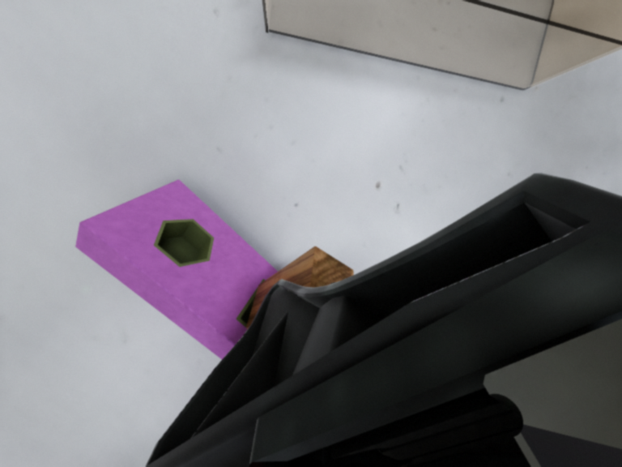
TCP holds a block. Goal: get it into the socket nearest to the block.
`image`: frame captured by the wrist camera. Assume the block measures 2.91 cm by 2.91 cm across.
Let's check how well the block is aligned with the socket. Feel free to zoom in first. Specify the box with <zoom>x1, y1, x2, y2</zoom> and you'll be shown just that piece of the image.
<zoom>180, 240, 360, 420</zoom>
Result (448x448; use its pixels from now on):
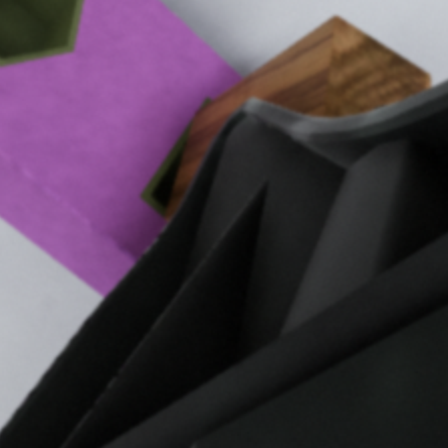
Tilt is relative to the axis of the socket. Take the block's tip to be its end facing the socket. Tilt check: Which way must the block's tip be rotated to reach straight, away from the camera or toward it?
The tip must be rotated 3° toward the camera.
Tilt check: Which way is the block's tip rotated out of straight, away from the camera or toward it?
The tip is rotated 3° away from the camera.
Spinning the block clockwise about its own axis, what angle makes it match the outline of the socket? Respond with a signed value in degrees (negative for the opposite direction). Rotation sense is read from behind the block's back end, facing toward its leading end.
17
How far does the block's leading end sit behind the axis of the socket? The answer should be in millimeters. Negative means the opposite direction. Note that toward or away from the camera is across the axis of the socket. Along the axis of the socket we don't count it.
0
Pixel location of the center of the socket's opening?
[224, 184]
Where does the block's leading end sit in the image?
[228, 182]
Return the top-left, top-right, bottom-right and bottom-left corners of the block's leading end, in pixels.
[194, 111], [280, 152], [263, 257], [162, 220]
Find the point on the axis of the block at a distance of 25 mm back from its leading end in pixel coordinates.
[284, 153]
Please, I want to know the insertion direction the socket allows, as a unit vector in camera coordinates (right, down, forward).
[-0.66, 0.49, 0.56]
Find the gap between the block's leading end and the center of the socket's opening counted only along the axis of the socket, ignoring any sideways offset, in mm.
1
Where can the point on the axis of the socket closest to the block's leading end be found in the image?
[227, 182]
